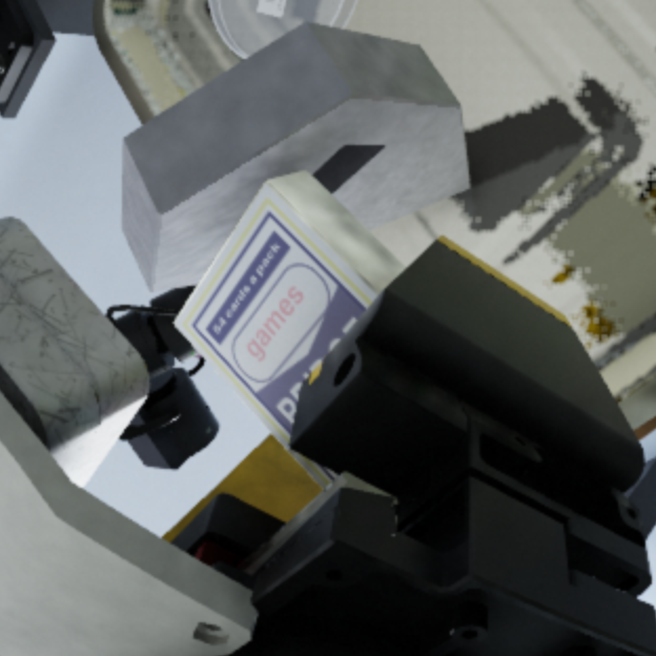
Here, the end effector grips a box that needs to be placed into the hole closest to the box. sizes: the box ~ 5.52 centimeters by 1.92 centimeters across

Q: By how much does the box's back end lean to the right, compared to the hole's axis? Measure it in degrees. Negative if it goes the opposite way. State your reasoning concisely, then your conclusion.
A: Leading end at (235, 248)
30 mm back along its center line: (311, 327)
If it were straight, that would be at (285, 346)
The difference has a component of 31.4 px to the right
At about 3.85 px/mm, that's 31.4 / 3.85 = 8.2 mm
Its back end leans asin(8.2 / 30) = 16° that way, so its leading end points to the left
=> 16
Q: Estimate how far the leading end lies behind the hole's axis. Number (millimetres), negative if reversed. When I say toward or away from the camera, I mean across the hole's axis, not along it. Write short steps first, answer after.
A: Leading end at (235, 248), hole at (303, 202)
Gap along the axis ≈ 8.3 mm
Pushed straight in, it lands at (222, 222)
Its miss has a component of 20.1 px toward the viewer
Scale that way ≈ 1.18 px/mm
Offset = 20.1 / 1.18 = 17.0 mm
=> -17.0
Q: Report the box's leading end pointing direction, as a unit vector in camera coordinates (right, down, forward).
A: [-0.65, -0.68, 0.34]
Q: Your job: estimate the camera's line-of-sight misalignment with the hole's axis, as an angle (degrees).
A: 71 degrees
